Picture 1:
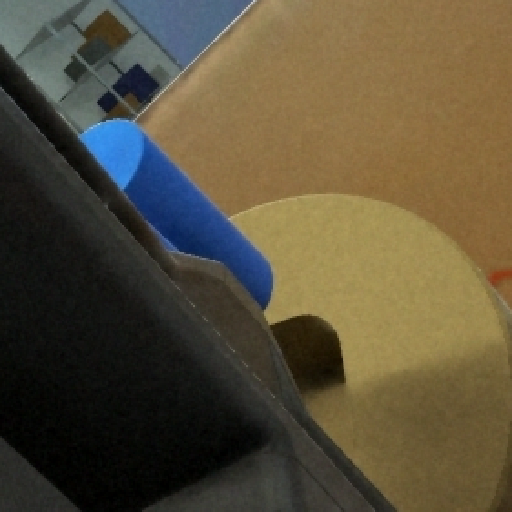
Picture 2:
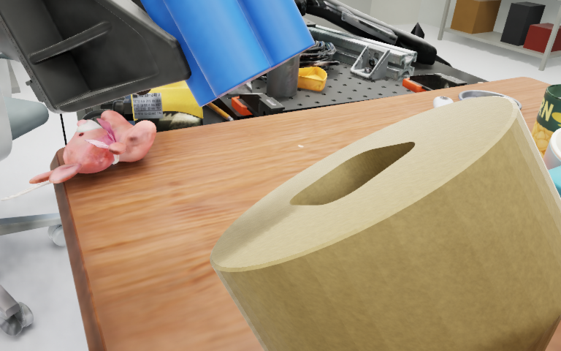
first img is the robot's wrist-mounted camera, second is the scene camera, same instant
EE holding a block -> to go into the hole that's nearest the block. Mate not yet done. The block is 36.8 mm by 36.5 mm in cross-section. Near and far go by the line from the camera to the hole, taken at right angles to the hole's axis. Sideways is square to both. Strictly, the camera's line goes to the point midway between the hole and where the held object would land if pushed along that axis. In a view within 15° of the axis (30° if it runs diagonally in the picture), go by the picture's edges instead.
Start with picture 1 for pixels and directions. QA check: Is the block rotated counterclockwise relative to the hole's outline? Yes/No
Yes
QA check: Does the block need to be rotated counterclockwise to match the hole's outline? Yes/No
No
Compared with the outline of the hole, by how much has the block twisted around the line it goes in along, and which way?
Anticlockwise, 1.7°.
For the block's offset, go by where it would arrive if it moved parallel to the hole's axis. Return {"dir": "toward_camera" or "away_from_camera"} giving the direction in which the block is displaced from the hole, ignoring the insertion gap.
{"dir": "toward_camera"}
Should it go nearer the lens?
No
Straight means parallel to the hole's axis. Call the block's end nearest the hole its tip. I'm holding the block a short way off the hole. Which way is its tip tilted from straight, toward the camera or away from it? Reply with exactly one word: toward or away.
toward
